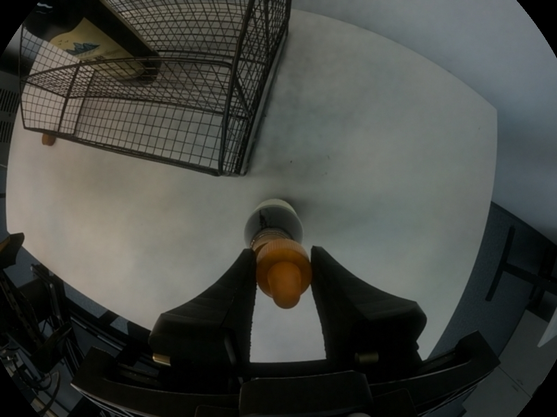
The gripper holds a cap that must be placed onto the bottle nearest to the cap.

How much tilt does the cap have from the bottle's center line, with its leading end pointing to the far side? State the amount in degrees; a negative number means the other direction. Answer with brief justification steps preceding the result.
Leading end at [282, 263]
30 mm back along its center line: [285, 285]
If it were straight, that would be at [284, 286]
The difference has a component of 1.3 px to the near side
At about 1.86 px/mm, that's 1.3 / 1.86 = 0.7 mm
Its back end leans asin(0.7 / 30) = 1° that way, so its leading end points to the far side
Final answer: 1
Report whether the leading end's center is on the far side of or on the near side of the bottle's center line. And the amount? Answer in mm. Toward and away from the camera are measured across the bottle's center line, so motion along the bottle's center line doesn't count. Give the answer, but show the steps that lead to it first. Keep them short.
Leading end at [282, 263], bottle at [271, 261]
Gap along the axis ≈ 3.9 mm
Pushed straight on, it lands at [282, 261]
Its miss has a component of 0.6 px to the near side
Scale that way ≈ 1.5 px/mm
Offset = 0.6 / 1.5 = 0.4 mm
Final answer: 0.4 mm to the near side
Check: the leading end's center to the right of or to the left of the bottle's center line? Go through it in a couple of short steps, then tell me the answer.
Leading end at [282, 263], bottle at [271, 261]
Gap along the axis ≈ 3.9 mm
Pushed straight on, it lands at [282, 261]
Its miss has a component of 11.1 px right
Scale that way ≈ 1.62 px/mm
Offset = 11.1 / 1.62 = 6.9 mm
Final answer: Right
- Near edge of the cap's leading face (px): [283, 238]
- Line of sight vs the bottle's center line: 21°
